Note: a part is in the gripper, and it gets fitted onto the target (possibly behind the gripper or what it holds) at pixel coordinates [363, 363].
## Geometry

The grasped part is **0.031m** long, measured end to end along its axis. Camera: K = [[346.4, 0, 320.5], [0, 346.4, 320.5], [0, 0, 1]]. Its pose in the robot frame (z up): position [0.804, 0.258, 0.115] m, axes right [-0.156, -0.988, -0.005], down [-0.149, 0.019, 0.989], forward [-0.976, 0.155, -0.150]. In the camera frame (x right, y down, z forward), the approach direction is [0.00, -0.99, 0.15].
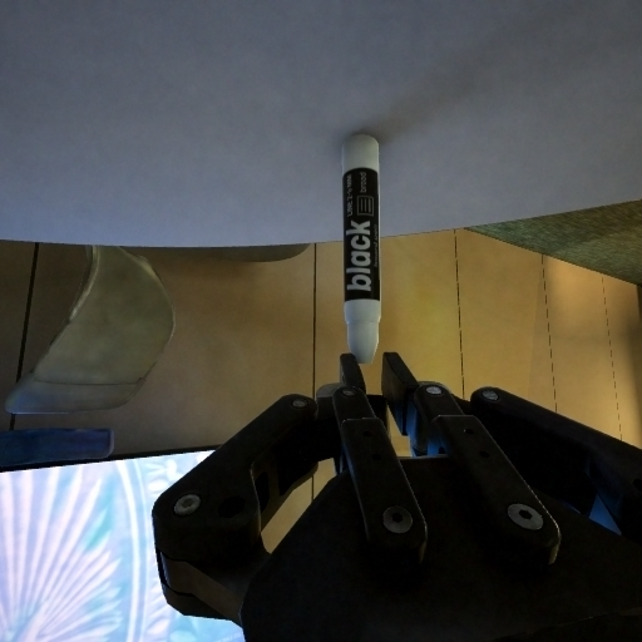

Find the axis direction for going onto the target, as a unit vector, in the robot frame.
[0.00, 0.00, -1.00]
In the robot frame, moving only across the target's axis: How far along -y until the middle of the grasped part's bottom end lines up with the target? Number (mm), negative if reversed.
-2.7
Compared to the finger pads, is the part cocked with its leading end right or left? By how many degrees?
Unclear from this view: probably between 22° left and 32° right. I'd look again from closer, or from another side.
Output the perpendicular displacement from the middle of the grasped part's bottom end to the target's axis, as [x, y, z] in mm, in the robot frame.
[5.0, 2.7, 0.0]
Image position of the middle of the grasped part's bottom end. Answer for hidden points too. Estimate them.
[370, 396]
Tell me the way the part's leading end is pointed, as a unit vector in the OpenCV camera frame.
[-0.01, -1.00, 0.07]
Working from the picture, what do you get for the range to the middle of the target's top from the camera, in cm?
16.2 cm
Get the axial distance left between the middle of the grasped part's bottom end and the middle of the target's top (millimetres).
15.1 mm
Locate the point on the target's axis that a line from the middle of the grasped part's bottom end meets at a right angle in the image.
[363, 397]
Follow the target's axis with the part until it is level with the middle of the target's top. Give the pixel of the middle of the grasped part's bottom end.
[369, 364]
